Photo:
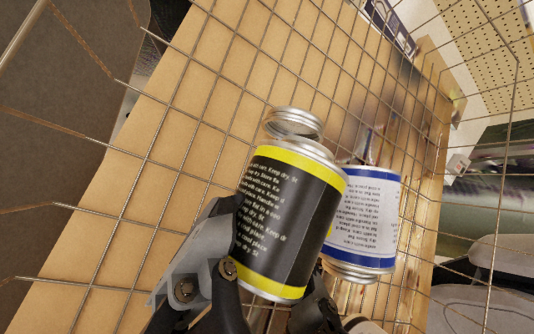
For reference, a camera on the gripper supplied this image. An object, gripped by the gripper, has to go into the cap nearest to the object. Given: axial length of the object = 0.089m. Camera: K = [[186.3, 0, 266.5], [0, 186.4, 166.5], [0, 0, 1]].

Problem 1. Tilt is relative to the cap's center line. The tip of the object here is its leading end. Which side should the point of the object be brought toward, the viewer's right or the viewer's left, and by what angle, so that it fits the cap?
The viewer's left, 8°

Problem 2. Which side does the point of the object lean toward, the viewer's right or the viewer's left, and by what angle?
The viewer's right, 8°

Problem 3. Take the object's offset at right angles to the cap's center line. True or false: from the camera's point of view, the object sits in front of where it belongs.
True

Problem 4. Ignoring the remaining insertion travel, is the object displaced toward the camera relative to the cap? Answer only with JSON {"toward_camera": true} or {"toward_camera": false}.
{"toward_camera": true}

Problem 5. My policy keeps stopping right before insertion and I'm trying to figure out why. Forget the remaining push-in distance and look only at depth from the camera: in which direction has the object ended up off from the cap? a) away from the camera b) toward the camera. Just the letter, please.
b

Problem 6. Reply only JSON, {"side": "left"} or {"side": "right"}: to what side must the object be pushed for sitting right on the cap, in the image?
{"side": "left"}

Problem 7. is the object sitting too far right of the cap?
yes
